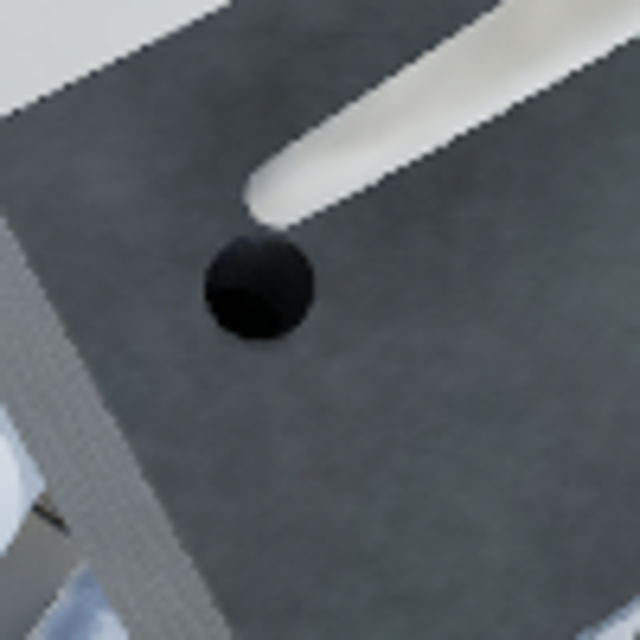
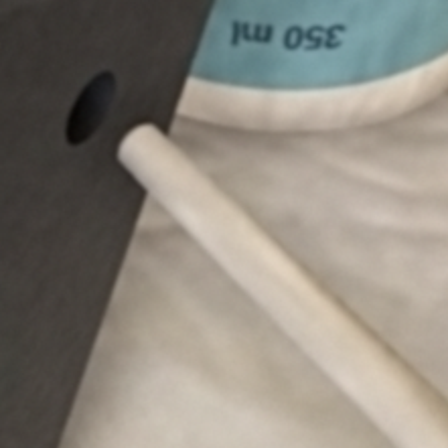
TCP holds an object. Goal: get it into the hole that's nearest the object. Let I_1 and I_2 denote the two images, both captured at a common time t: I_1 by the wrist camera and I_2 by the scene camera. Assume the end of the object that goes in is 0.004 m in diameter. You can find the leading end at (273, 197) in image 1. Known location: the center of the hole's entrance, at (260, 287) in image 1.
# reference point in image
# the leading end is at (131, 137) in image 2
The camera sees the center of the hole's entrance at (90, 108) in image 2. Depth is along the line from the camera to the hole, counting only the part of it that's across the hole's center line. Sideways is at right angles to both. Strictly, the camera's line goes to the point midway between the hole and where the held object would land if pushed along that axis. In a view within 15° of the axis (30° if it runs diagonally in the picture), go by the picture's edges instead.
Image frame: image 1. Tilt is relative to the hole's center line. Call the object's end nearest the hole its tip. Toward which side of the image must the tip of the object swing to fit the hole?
Right
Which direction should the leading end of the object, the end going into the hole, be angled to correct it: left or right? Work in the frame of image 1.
right
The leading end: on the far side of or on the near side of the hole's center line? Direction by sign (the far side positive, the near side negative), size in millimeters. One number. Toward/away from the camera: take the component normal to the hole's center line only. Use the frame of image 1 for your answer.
4.0
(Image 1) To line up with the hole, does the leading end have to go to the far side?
No
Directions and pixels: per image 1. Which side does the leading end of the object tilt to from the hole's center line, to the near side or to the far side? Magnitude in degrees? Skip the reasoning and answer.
Near side, 6°
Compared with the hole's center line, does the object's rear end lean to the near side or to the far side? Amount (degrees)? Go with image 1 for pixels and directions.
Far side, 6°
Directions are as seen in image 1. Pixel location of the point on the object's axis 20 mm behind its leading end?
(425, 105)
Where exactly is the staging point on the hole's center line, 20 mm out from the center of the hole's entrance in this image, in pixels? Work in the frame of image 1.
(316, 191)
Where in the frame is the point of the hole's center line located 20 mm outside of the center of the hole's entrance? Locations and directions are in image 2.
(341, 248)
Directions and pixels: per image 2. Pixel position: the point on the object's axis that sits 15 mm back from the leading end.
(276, 280)
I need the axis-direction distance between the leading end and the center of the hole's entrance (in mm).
2.0 mm
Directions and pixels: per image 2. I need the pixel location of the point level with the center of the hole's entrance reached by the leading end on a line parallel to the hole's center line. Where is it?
(109, 125)
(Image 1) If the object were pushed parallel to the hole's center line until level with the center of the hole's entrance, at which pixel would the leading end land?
(267, 206)
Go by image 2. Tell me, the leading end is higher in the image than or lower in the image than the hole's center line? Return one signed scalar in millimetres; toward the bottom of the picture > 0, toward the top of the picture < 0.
0.4
